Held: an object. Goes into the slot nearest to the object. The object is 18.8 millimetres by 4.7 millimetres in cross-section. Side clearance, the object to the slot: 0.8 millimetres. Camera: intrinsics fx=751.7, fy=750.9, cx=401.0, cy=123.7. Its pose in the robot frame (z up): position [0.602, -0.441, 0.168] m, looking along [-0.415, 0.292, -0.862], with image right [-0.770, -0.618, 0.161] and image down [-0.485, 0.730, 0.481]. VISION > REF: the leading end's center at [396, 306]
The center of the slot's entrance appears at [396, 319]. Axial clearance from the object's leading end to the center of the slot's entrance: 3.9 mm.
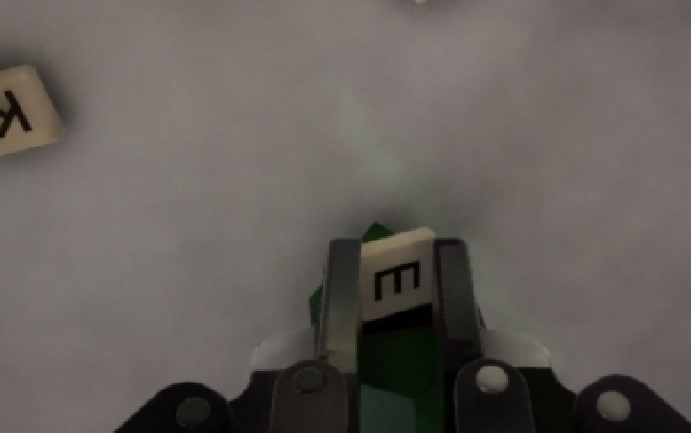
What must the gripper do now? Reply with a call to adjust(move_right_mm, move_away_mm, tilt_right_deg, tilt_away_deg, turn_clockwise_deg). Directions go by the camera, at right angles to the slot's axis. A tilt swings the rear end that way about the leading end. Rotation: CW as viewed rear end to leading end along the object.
adjust(0.0, 0.1, -1, -1, 15)

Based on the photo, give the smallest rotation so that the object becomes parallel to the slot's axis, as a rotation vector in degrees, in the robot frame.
[-1, -1, 2]

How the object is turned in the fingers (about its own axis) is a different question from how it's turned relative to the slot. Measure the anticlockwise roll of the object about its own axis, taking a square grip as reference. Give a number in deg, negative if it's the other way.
23

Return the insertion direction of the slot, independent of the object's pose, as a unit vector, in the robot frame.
[-0.65, 0.76, 0.00]

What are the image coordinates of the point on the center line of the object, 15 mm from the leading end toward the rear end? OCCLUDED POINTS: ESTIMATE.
[395, 254]

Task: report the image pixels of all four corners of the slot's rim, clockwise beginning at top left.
[351, 315], [437, 304], [442, 322], [354, 335]

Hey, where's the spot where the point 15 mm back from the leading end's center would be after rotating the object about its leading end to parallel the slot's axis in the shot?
[394, 255]

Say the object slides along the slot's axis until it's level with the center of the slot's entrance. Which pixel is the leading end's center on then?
[396, 319]
